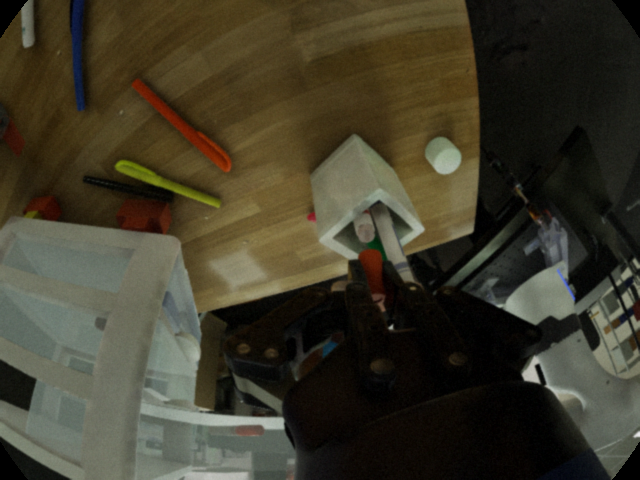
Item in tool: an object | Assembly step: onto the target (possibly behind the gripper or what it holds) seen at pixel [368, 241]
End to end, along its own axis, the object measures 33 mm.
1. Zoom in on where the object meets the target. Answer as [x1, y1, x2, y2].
[340, 200, 440, 300]
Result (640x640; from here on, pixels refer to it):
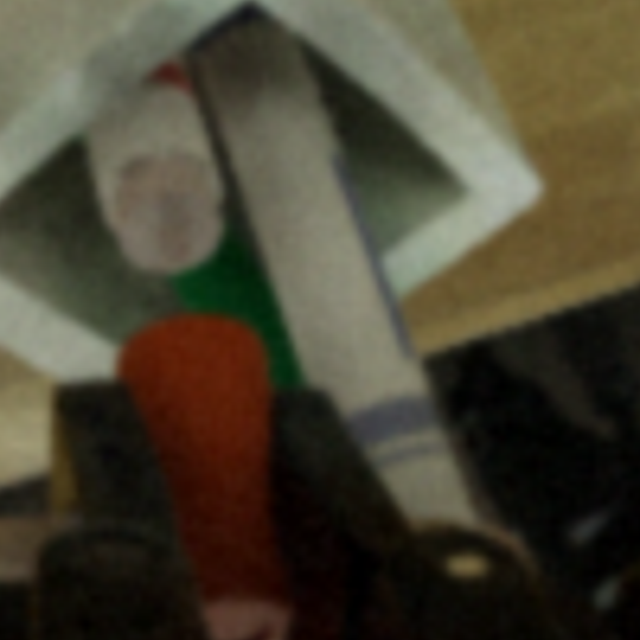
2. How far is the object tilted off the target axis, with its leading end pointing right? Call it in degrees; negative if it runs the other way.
6
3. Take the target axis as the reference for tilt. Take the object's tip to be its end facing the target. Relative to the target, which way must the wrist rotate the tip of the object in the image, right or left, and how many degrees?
Left, 6 degrees
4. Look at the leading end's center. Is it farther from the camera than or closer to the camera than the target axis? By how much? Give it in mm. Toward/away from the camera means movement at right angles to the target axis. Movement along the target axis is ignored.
2.8 mm closer
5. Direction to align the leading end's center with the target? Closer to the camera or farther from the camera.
Farther
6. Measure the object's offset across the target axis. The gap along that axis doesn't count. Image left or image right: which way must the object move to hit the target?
Image right
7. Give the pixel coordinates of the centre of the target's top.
[180, 264]
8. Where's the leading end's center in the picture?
[190, 361]
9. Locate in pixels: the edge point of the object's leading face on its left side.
[116, 376]
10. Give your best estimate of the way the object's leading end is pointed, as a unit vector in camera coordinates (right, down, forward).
[0.02, -0.73, 0.68]
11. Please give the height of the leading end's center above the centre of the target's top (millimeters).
15.6
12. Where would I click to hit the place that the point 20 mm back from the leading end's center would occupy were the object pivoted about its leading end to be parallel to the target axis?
[232, 519]
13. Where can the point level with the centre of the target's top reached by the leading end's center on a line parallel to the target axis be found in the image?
[159, 253]
